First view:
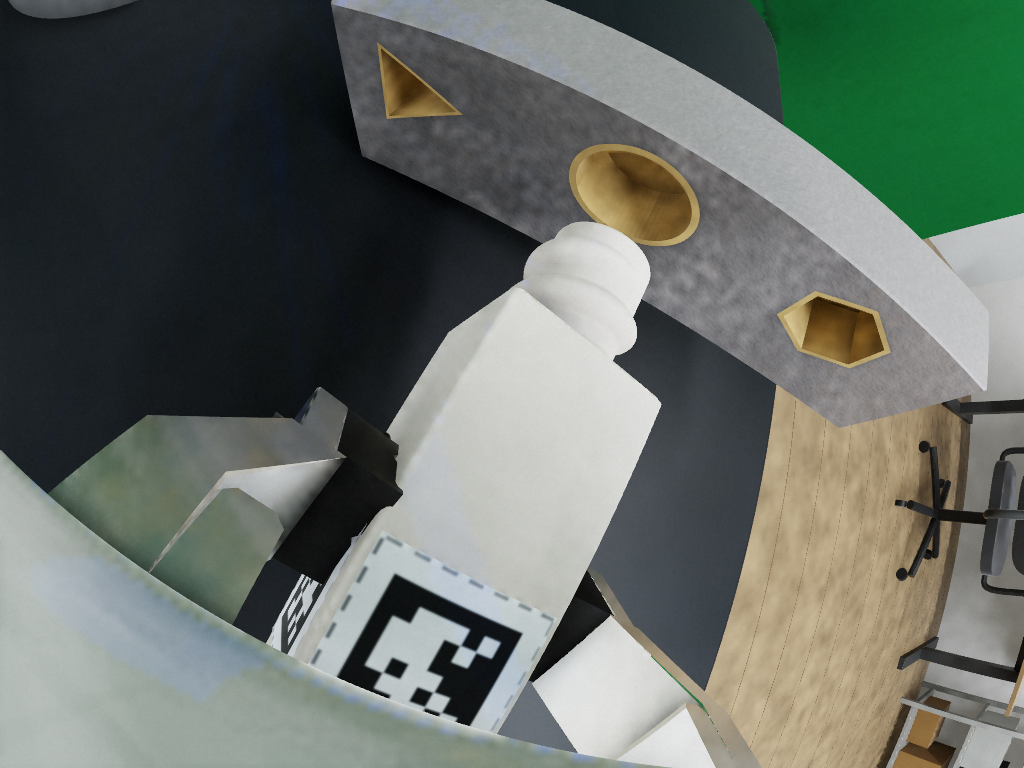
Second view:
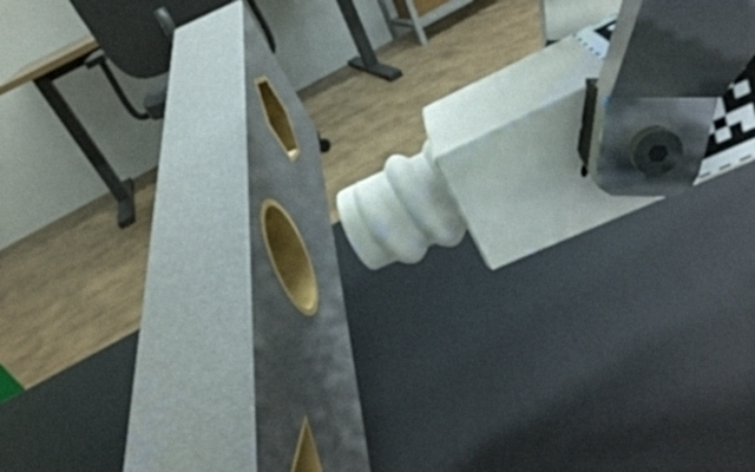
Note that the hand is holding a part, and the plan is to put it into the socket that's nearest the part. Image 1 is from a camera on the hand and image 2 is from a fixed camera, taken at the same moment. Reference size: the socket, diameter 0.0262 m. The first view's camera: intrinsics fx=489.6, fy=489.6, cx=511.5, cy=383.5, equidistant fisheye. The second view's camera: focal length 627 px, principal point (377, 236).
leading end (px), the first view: (602, 258)
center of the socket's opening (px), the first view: (632, 198)
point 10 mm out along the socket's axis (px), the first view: (614, 231)
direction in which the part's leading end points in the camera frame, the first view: [0.46, -0.82, 0.33]
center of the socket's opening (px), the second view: (291, 256)
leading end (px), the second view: (356, 231)
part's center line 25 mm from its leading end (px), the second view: (454, 186)
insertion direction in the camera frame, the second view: [-0.92, 0.35, 0.16]
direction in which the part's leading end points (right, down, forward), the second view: [-0.89, 0.40, 0.22]
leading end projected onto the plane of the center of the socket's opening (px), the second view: (291, 256)
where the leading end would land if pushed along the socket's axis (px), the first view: (633, 200)
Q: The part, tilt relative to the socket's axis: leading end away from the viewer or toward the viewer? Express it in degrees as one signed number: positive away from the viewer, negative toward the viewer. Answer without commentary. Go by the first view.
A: 5
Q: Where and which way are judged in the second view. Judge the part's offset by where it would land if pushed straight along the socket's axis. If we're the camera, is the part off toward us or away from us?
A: away from us
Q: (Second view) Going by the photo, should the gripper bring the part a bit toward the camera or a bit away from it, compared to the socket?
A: A bit toward the camera, 1 mm.
